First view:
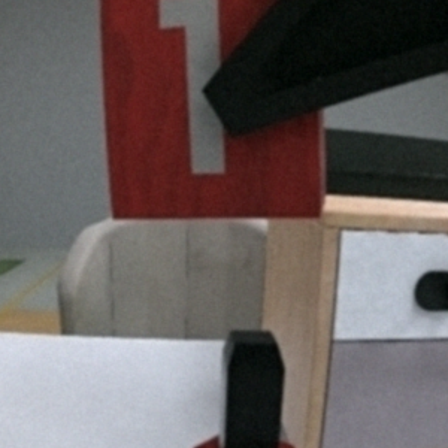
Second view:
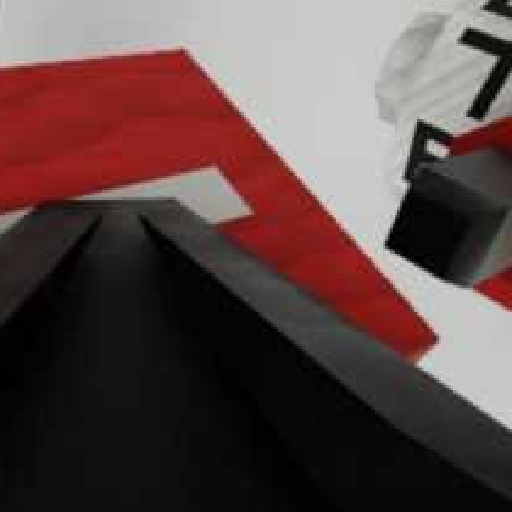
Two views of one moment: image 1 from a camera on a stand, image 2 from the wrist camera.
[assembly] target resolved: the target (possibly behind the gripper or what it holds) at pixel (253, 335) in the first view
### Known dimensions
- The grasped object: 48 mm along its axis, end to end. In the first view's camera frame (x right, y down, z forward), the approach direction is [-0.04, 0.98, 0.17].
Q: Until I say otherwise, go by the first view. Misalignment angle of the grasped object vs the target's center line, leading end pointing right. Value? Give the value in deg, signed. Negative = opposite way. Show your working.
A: Leading end at (222, 210)
30 mm back along its center line: (216, 59)
If it were straight, that would be at (229, 61)
The difference has a component of 12.8 px left
At about 5.09 px/mm, that's 12.8 / 5.09 = 2.5 mm
Its tail end leans asin(2.5 / 30) = 5° that way, so its leading end points right
=> 5

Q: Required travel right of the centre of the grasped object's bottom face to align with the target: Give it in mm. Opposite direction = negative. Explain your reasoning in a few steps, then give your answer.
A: Leading end at (222, 210), target at (253, 335)
Gap along the axis ≈ 25.7 mm
Pushed straight on, it lands at (218, 333)
Its miss has a component of 35.0 px left
Scale that way ≈ 4.81 px/mm
Offset = 35.0 / 4.81 = 7.3 mm
=> 7.3

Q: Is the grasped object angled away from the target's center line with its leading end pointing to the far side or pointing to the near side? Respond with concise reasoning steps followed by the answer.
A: If it were straight, the grasped object would be seen about 86° from end-on
It's seen about 80° from end-on
Its tail end leans 86 - 80 = 6° to the near side, so its leading end points to the far side
=> far side

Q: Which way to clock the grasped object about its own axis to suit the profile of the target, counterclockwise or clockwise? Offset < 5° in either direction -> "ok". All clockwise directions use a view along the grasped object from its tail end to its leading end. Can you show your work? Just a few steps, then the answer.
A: Across its leading end, its midline runs from (130, 211) to (323, 210)
Matched to the target, that would run from (124, 215) to (322, 206)
So it's rolled about 13° clockwise
=> counterclockwise
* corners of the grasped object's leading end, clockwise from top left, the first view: (111, 220), (147, 204), (325, 202), (321, 219)
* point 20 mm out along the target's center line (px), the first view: (258, 240)
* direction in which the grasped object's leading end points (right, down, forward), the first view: [0.04, 0.96, 0.26]
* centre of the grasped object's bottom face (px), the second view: (255, 235)
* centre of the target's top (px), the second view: (425, 233)
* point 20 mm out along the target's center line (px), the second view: (337, 268)
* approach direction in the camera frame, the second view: [0.73, -0.16, 0.66]
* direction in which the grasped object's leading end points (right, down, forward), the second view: [0.81, -0.19, 0.56]
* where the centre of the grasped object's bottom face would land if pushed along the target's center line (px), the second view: (379, 197)
